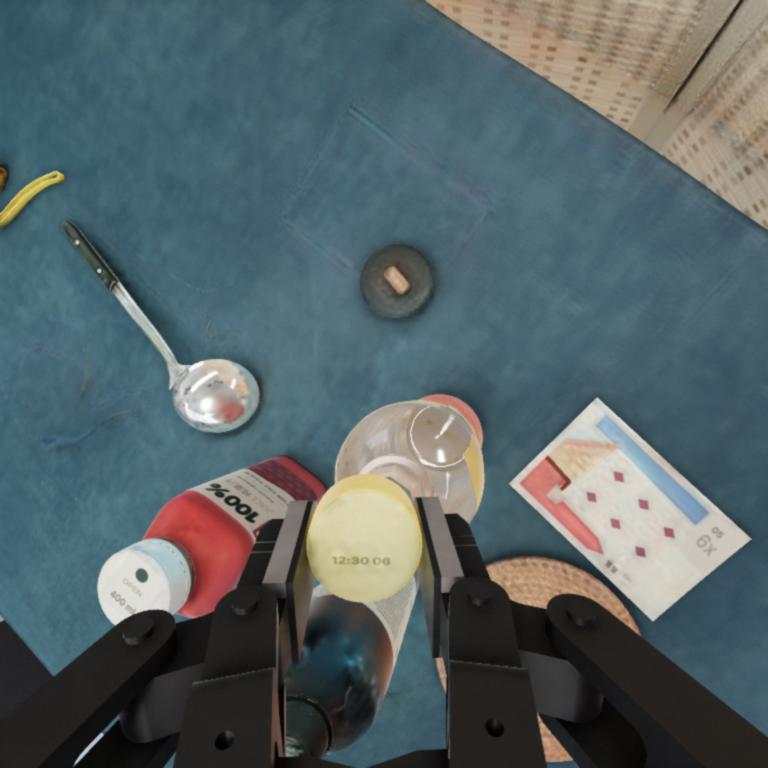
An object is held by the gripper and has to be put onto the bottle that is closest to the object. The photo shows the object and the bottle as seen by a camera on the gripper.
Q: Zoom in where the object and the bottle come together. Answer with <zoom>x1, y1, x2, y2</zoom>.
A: <zoom>250, 410, 450, 610</zoom>
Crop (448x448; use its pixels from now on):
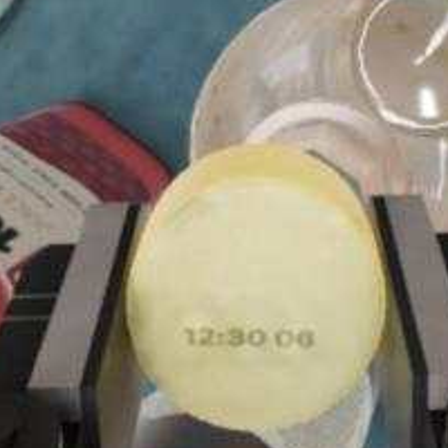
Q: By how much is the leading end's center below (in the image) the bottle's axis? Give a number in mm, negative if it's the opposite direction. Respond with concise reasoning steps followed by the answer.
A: Leading end at [258, 256], bottle at [300, 218]
Gap along the axis ≈ 24.2 mm
Pushed straight on, it lands at [298, 206]
Its miss has a component of 12.2 px up in the image
Scale that way ≈ 6.44 px/mm
Offset = 12.2 / 6.44 = 1.9 mm
=> -1.9
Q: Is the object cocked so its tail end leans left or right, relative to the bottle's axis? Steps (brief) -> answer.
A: Leading end at [258, 256]
10 mm back along its center line: [257, 284]
If it were straight, that would be at [238, 282]
The difference has a component of 19.3 px right
At about 7.97 px/mm, that's 19.3 / 7.97 = 2.4 mm
Its tail end leans asin(2.4 / 10) = 14° that way, so its leading end points left
=> Right
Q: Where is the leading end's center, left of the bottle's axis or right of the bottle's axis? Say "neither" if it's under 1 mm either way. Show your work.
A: Leading end at [258, 256], bottle at [300, 218]
Gap along the axis ≈ 24.2 mm
Pushed straight on, it lands at [298, 206]
Its miss has a component of 2.1 px left
Scale that way ≈ 6.32 px/mm
Offset = 2.1 / 6.32 = 0.3 mm
=> neither
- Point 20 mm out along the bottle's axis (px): [269, 260]
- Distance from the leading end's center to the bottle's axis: 1.9 mm
